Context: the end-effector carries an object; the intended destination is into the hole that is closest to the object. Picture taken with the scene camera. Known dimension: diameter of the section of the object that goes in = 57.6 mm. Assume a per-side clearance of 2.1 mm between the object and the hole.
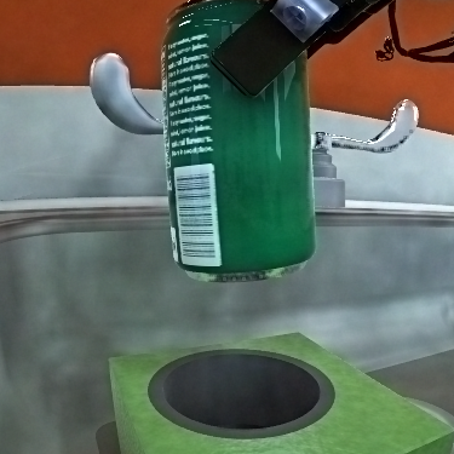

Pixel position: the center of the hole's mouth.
(241, 385)

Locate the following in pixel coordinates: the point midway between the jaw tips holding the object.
(213, 103)

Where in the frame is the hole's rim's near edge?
(241, 429)

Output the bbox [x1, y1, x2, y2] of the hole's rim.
[162, 354, 320, 428]

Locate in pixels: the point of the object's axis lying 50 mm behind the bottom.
(237, 144)

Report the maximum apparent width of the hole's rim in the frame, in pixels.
157 px

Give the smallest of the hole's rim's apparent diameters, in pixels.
75 px

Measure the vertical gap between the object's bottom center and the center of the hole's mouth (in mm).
42.5 mm

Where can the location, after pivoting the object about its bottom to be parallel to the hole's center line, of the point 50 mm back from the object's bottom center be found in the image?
(253, 143)

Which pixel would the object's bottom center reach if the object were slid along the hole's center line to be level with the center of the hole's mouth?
(243, 364)

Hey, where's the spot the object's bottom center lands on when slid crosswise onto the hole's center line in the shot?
(243, 280)

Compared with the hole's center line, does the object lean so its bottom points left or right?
right

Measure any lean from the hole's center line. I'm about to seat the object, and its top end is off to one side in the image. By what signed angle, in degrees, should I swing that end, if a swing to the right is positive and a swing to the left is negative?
7°

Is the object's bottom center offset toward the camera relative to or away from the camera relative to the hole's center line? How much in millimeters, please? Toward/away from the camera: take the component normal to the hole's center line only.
away, 20.1 mm

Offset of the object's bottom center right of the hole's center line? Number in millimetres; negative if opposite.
+0.8

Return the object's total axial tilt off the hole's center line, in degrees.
7 degrees
